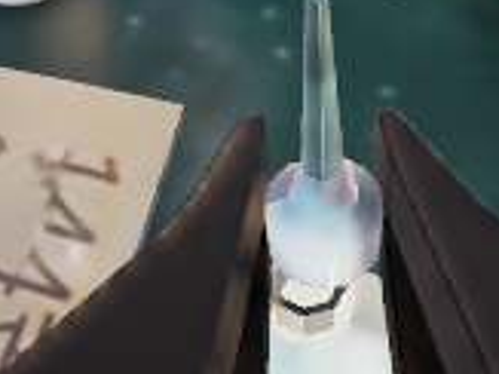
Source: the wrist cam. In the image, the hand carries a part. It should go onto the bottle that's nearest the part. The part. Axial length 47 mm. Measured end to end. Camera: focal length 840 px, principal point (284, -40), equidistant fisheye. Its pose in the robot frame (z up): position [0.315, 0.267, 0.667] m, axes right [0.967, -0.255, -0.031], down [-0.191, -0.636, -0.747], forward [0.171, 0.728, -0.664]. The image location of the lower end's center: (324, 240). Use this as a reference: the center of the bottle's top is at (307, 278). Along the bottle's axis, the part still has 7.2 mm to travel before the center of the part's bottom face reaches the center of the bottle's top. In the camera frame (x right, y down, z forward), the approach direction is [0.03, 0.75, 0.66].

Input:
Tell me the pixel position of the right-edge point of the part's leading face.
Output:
(382, 238)
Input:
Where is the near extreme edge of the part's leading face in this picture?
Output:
(325, 290)
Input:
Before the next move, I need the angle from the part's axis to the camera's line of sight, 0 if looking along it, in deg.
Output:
31°
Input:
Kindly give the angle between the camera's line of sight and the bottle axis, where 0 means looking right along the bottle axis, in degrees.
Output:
27°
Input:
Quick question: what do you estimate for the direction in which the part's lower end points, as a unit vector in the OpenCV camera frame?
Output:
[0.05, 0.77, 0.64]
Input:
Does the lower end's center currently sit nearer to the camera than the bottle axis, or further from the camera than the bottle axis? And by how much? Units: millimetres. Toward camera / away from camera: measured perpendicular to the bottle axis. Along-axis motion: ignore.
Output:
further, 2.6 mm
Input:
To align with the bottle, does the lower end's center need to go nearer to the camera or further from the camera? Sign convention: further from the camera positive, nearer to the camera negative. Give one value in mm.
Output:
-2.6
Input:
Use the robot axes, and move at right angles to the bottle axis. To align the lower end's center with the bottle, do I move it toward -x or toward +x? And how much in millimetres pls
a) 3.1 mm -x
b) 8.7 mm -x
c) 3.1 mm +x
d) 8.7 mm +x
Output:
a
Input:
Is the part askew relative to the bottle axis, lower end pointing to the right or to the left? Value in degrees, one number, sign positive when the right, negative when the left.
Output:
1
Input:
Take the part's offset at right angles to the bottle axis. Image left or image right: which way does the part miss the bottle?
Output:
Image right
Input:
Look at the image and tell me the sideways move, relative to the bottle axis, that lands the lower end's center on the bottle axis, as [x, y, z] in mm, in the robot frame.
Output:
[-3.1, -1.8, 0.0]
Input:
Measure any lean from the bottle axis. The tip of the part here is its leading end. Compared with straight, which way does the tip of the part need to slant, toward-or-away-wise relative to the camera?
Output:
Away from the camera
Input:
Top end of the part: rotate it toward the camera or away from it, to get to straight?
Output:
Toward
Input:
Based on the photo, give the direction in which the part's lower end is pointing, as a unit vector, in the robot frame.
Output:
[0.01, -0.04, -1.00]
